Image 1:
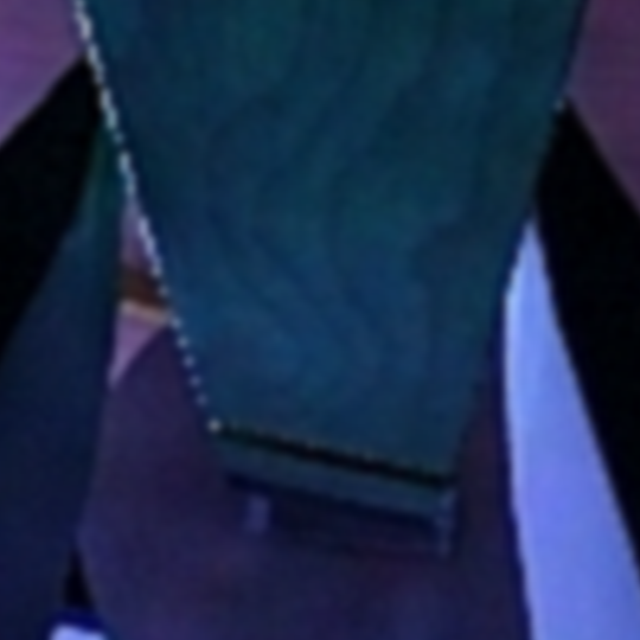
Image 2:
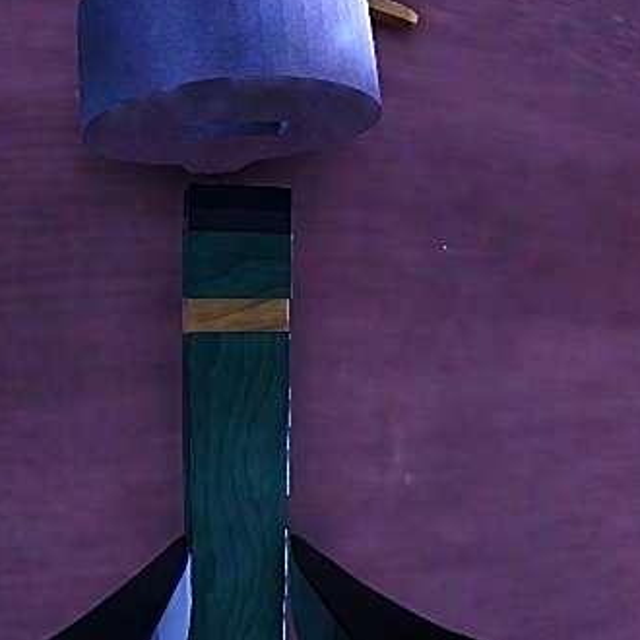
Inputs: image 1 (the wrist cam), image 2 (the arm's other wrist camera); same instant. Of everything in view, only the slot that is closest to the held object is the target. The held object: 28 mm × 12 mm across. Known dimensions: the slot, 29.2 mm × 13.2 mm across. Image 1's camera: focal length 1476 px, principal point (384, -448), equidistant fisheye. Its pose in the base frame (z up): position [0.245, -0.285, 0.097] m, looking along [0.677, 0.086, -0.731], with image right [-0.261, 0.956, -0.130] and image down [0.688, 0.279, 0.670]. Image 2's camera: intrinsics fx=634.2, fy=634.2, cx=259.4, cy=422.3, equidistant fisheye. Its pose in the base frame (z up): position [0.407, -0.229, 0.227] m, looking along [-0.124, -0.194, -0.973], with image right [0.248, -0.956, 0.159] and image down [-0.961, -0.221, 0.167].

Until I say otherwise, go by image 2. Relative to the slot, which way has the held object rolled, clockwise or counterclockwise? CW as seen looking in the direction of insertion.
clockwise

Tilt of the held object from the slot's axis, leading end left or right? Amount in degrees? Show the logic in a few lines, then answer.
Leading end at (236, 188)
50 mm back along its center line: (235, 369)
If it were straight, that would be at (253, 369)
The difference has a component of 17.9 px left
At about 3.65 px/mm, that's 17.9 / 3.65 = 4.9 mm
Its tail end leans asin(4.9 / 50) = 6° that way, so its leading end points right
=> right, 6°

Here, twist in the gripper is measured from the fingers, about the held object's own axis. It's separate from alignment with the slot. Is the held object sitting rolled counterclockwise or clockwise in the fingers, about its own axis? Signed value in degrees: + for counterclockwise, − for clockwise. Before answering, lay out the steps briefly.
Across its leading end, its midline runs from (185, 186) to (286, 191)
Square in the fingers, that would run from (185, 188) to (288, 189)
So it's rolled about 10° clockwise
=> -10

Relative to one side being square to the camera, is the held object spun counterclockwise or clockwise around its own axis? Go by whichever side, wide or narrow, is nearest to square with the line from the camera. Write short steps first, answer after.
Across its leading end, its midline runs from (185, 186) to (286, 191)
Square to the camera, that would run from (185, 188) to (288, 189)
So it's rolled about 12° clockwise
=> clockwise

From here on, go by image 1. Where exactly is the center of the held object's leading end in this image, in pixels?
(341, 473)

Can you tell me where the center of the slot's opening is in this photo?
(351, 501)

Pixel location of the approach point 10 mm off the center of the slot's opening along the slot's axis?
(344, 488)

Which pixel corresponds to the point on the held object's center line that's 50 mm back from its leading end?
(340, 374)

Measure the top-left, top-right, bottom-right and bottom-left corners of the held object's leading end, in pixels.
(252, 410), (453, 455), (434, 536), (228, 489)

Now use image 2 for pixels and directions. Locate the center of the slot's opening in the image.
(232, 130)

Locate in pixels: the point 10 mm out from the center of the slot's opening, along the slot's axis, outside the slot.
(235, 164)

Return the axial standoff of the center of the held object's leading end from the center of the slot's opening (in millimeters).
16.6 mm

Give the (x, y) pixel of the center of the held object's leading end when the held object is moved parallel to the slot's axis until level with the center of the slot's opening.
(231, 130)

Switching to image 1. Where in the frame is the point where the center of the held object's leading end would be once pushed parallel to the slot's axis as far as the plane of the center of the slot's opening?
(353, 496)

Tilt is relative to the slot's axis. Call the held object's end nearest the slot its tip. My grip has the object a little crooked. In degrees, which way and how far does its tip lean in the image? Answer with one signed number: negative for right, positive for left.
6°

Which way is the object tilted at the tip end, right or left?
Left
